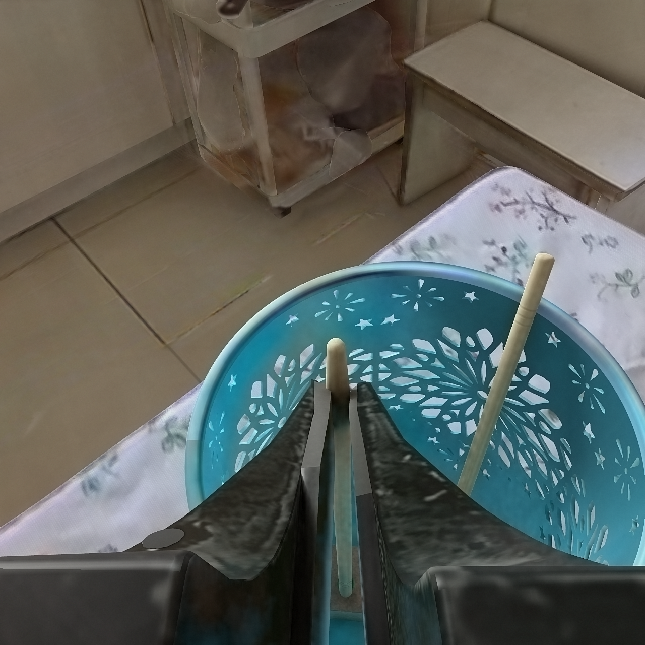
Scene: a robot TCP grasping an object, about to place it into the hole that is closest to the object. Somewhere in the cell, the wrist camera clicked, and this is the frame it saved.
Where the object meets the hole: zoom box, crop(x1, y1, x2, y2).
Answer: crop(300, 545, 400, 645)
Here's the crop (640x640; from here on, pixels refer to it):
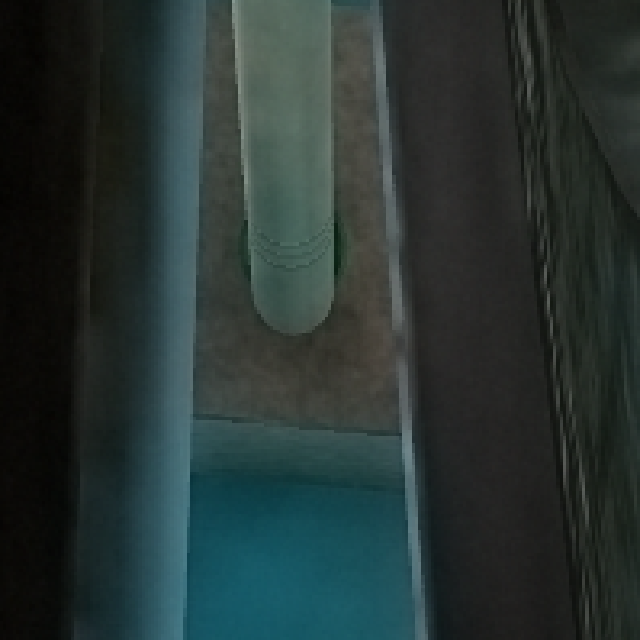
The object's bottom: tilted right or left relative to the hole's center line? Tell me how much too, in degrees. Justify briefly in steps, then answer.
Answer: Bottom at [293, 295]
50 mm back along its center line: [284, 77]
If it were straight, that would be at [271, 77]
The difference has a component of 13.6 px right
At about 16.76 px/mm, that's 13.6 / 16.76 = 0.8 mm
Its upper end leans asin(0.8 / 50) = 1° that way, so its bottom points left
Final answer: 1° left
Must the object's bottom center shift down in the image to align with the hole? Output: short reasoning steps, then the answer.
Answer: Bottom at [293, 295], hole at [293, 247]
Gap along the axis ≈ 1.3 mm
Pushed straight in, it lands at [293, 300]
Its miss has a component of 52.4 px down in the image
Scale that way ≈ 15.1 px/mm
Offset = 52.4 / 15.1 = 3.5 mm
Final answer: no
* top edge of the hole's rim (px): [292, 196]
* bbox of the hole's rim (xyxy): [244, 196, 342, 300]
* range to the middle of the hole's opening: 30.3 cm
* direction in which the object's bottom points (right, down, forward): [0.04, 0.60, 0.80]
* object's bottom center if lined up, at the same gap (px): [293, 242]
